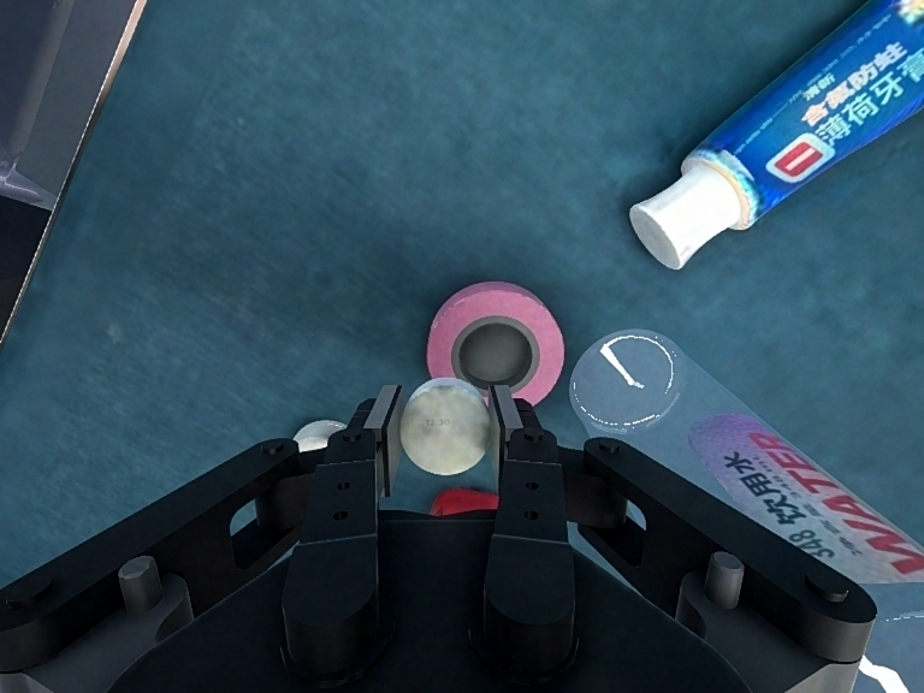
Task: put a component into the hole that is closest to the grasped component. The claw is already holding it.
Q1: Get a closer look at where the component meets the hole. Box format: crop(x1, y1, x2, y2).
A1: crop(290, 270, 570, 550)
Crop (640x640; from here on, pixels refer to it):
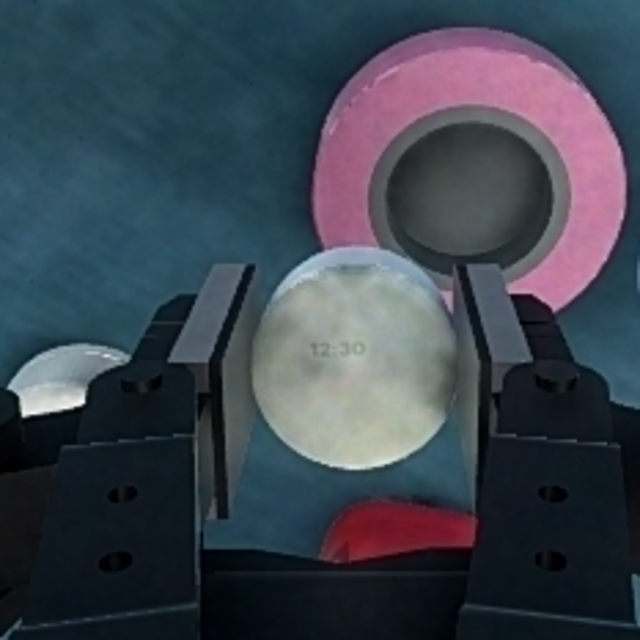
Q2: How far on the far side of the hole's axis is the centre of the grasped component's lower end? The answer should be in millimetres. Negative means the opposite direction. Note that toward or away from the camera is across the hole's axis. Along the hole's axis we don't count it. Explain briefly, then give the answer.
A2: Leading end at (357, 339), hole at (469, 202)
Gap along the axis ≈ 37.5 mm
Pushed straight in, it lands at (362, 243)
Its miss has a component of 33.6 px farther from the camera
Scale that way ≈ 4.61 px/mm
Offset = 33.6 / 4.61 = 7.3 mm
=> +7.3
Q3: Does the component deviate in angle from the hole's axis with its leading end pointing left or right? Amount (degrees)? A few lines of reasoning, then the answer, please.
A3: Leading end at (357, 339)
10 mm back along its center line: (356, 356)
If it were straight, that would be at (356, 372)
The difference has a component of 1.4 px right
At about 6.42 px/mm, that's 1.4 / 6.42 = 0.2 mm
Its tail end leans asin(0.2 / 10) = 1° that way, so its leading end points left
=> 1 degree left
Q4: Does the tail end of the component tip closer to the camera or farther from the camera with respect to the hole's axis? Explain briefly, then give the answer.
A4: Leading end at (357, 339)
10 mm back along its center line: (356, 356)
If it were straight, that would be at (356, 372)
The difference has a component of 15.3 px closer to the camera
At about 5.57 px/mm, that's 15.3 / 5.57 = 2.7 mm
Its tail end leans asin(2.7 / 10) = 16° that way, so its leading end points farther from the camera
=> Closer
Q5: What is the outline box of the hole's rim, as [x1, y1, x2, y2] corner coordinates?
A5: [385, 122, 553, 277]
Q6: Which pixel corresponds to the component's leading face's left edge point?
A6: (262, 346)
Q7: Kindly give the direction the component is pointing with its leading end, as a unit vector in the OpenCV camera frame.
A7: [-0.01, -0.09, 1.00]
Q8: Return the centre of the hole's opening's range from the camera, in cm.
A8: 19.8 cm
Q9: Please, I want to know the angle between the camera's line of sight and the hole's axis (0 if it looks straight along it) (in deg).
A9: 23
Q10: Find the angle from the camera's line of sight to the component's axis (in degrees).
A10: 15
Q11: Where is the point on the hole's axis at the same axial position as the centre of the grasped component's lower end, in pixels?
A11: (487, 291)
